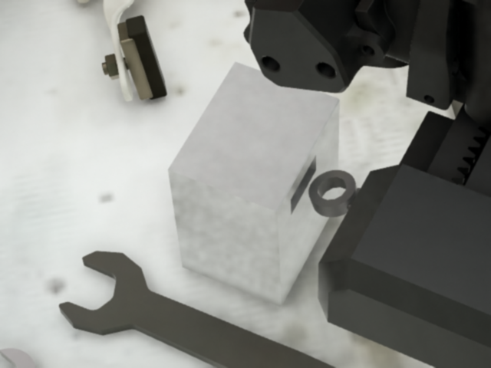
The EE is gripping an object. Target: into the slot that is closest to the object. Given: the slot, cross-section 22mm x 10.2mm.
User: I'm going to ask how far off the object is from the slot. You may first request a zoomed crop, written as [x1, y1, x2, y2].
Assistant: [260, 120, 370, 230]
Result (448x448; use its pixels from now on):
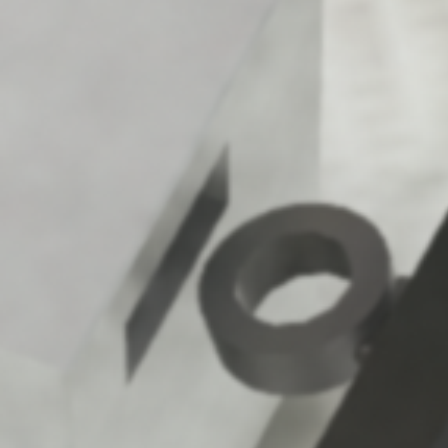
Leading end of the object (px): (215, 280)
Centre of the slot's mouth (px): (177, 262)
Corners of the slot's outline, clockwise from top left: (228, 139), (228, 203), (126, 387), (125, 324)
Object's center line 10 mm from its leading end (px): (313, 300)
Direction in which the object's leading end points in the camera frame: [-0.84, -0.18, 0.50]
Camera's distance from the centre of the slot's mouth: 53.0 cm
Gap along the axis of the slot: 3.9 mm
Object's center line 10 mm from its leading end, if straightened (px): (318, 318)
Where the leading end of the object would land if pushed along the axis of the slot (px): (176, 265)

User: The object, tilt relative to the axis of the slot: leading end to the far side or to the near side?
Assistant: Far side

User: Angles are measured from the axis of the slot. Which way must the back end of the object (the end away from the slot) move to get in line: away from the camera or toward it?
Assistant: Away from the camera

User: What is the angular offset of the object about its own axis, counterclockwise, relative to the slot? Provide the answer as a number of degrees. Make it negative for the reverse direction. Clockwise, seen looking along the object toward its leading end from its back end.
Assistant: -1

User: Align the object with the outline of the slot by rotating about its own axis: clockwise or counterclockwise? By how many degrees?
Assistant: Counterclockwise, 1 degree

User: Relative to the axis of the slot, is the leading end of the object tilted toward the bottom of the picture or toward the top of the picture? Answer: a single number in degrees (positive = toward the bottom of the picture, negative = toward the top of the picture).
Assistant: +8
